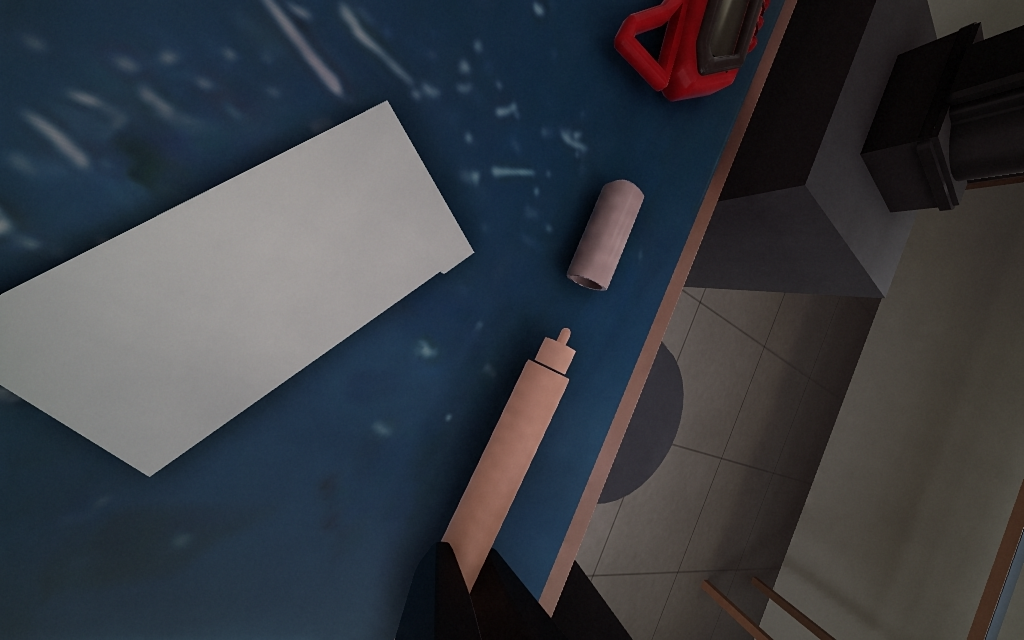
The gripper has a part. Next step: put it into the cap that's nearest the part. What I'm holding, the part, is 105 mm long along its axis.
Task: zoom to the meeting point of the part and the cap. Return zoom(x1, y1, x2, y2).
zoom(410, 210, 680, 480)
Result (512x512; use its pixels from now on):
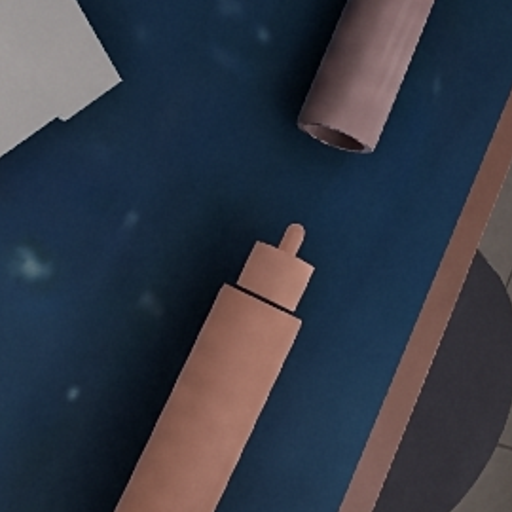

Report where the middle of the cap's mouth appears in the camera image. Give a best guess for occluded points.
(333, 137)

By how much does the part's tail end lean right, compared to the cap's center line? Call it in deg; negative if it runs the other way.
-3

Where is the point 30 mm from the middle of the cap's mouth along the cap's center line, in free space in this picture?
(258, 322)

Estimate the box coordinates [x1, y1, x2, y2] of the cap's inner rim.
[304, 124, 364, 150]

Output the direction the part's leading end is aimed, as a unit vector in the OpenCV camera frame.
[0.44, -0.89, 0.09]

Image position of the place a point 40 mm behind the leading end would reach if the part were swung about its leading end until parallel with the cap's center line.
(191, 486)

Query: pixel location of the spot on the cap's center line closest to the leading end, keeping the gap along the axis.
(297, 226)

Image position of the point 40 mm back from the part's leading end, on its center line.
(175, 486)

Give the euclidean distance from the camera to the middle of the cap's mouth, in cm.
9.1 cm

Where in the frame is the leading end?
(299, 224)

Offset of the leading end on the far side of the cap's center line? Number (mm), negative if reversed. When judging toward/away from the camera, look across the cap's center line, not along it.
-4.1

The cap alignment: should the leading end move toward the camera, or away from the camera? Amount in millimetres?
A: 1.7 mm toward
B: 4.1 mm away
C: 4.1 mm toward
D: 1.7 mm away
B

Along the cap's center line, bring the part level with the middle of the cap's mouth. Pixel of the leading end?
(337, 131)
